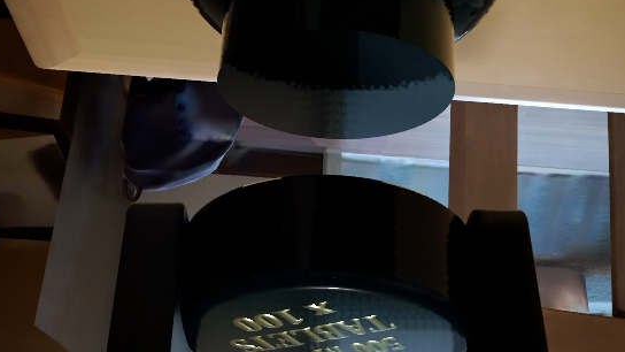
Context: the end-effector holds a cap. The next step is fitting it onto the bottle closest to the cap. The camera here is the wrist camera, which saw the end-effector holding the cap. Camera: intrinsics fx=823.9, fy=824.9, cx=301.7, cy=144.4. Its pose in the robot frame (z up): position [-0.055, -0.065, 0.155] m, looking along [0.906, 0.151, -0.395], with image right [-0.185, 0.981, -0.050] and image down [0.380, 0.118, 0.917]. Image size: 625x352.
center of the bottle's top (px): [335, 91]
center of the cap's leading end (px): [328, 247]
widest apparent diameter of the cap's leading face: 287 px
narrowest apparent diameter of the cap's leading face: 131 px
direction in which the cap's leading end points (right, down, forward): [0.05, -0.83, 0.55]
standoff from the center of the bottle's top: 15.6 mm
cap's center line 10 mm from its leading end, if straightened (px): [325, 318]
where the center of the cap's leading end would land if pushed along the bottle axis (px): [332, 144]
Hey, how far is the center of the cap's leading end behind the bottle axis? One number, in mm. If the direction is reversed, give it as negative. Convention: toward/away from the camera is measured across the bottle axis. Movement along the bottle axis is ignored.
17.2
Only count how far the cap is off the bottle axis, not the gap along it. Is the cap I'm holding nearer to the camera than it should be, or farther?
It's farther than it should be.
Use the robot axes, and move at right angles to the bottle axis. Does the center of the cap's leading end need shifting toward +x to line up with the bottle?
no
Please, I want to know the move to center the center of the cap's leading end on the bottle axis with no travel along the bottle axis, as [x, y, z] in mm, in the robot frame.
[-16.9, -3.3, 0.0]
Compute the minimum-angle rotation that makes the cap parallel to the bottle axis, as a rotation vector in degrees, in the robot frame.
[-2, 10, 0]
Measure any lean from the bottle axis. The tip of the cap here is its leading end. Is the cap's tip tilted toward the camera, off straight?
No.
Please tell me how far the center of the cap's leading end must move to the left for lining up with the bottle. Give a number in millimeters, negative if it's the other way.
-0.2
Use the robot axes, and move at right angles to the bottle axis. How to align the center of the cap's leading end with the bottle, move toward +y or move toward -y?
-y
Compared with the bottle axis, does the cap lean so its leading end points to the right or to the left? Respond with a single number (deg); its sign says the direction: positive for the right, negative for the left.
0
